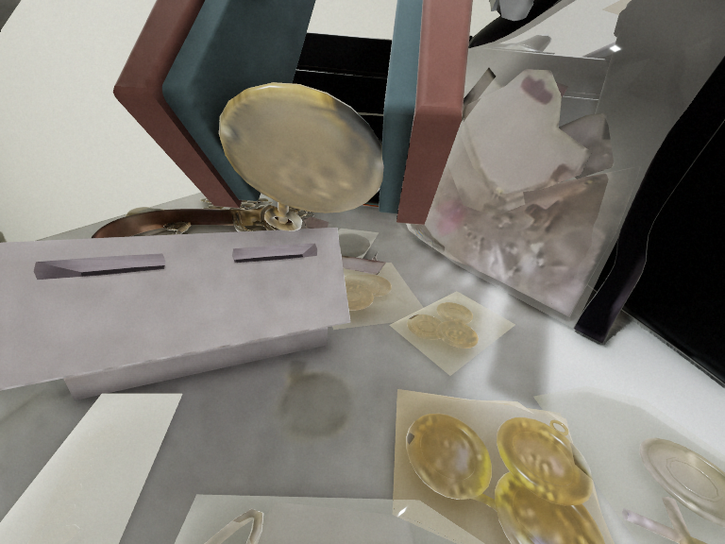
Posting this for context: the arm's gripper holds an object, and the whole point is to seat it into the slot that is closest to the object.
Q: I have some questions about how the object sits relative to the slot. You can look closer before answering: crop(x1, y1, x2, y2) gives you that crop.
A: crop(130, 10, 410, 290)
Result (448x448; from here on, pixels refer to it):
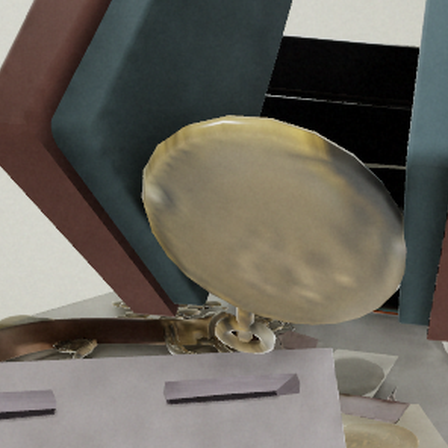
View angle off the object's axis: 25.3 degrees
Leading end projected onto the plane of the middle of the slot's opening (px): (221, 386)
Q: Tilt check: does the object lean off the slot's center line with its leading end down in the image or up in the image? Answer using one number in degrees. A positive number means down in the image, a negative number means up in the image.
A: 8.5
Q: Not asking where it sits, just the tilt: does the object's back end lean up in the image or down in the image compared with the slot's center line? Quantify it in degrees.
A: Up, 8.5 degrees
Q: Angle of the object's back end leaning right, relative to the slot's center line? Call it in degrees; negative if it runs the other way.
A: 1.0
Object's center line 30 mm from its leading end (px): (314, 161)
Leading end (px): (241, 348)
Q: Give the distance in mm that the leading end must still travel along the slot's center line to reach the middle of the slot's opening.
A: Can't tell exactly from nearly end-on: probably 23 to 34 mm. A side view would help.
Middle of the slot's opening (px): (235, 388)
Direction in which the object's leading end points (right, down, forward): [-0.41, 0.26, 0.87]
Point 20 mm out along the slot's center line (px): (253, 361)
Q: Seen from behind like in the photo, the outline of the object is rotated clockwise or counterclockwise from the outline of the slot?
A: clockwise
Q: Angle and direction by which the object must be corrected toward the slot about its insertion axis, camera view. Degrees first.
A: 20.2° counterclockwise
